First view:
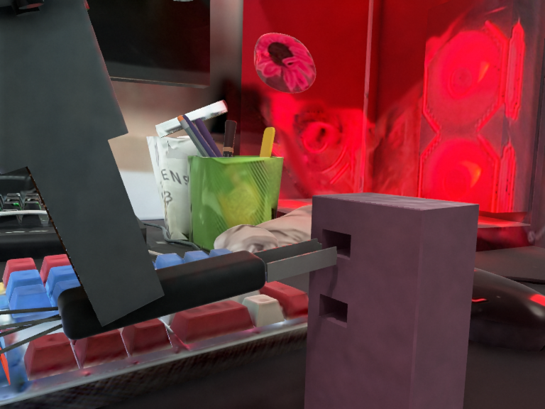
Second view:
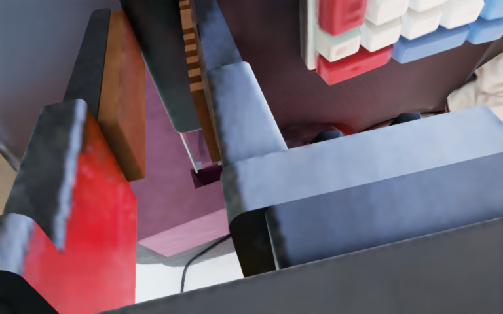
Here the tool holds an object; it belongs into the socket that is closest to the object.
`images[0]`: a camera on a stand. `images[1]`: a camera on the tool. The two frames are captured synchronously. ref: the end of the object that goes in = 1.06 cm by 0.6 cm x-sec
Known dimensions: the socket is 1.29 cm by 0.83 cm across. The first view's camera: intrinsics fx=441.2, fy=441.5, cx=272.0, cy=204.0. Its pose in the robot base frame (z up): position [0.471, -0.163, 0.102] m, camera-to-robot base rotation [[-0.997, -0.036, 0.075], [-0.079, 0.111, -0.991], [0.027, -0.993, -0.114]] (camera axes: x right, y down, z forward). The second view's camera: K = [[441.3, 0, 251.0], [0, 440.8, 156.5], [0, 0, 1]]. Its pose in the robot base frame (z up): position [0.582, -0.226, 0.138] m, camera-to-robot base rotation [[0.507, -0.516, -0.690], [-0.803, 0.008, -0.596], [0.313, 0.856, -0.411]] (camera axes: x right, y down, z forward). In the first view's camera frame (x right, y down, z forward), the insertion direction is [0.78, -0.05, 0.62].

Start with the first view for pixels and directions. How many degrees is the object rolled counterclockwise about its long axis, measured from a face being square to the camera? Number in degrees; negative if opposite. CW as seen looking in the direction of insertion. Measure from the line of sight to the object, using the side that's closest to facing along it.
-25

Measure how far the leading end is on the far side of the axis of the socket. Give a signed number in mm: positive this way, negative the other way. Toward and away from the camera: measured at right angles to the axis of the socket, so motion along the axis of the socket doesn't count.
2.2

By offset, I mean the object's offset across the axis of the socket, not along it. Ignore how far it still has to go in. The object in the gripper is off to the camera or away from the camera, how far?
Away from the camera, 2.2 mm.

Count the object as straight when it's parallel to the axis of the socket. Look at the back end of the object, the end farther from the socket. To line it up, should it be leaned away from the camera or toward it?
Toward it

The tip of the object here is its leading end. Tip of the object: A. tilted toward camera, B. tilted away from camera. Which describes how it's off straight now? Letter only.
A

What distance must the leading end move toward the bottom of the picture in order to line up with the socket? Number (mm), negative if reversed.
-1.7

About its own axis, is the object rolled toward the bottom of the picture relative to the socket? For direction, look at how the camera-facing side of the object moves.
yes
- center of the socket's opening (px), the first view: (335, 244)
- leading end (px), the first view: (327, 250)
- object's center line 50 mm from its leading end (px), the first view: (184, 285)
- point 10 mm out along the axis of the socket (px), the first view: (314, 247)
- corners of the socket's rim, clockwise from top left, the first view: (322, 228), (351, 234), (349, 260), (321, 252)
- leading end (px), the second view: (209, 163)
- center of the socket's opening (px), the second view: (208, 172)
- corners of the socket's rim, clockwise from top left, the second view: (189, 169), (222, 156), (228, 176), (195, 189)
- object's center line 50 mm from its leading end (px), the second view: (177, 70)
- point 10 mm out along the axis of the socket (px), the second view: (201, 162)
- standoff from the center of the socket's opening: 2.2 mm
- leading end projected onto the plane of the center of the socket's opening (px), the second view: (211, 165)
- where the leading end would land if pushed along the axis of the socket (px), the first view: (332, 249)

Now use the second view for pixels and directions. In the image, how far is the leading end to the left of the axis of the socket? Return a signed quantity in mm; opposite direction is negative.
-0.8
